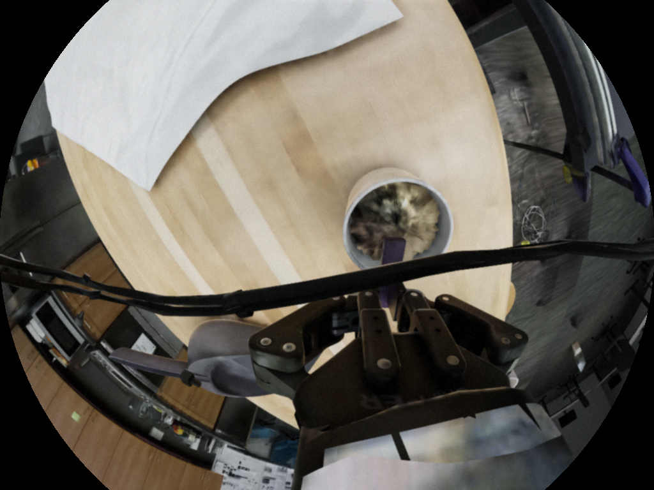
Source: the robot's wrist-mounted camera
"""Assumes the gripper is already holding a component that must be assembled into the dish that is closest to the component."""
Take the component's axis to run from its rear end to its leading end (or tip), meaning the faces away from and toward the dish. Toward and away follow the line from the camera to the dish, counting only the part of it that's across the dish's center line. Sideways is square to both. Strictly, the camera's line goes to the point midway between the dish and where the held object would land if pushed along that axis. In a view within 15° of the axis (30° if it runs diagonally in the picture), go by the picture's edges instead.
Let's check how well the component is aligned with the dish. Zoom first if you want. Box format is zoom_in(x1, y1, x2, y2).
zoom_in(250, 140, 500, 390)
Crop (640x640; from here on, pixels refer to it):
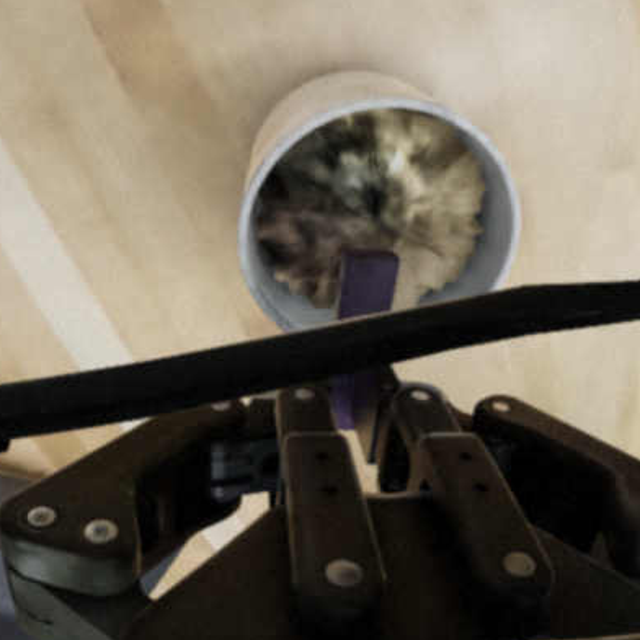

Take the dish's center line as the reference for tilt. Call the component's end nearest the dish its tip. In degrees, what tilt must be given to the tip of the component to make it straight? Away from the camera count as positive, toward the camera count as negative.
-7°

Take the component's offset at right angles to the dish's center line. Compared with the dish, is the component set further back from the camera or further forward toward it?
Further back

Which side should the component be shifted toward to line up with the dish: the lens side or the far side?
the lens side

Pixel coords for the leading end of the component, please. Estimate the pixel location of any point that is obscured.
[353, 338]

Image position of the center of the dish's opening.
[385, 243]

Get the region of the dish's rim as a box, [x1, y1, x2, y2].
[247, 108, 511, 352]

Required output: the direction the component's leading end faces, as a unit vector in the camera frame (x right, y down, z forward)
[0.09, -0.37, 0.93]

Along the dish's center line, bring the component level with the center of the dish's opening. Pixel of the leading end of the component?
[347, 313]
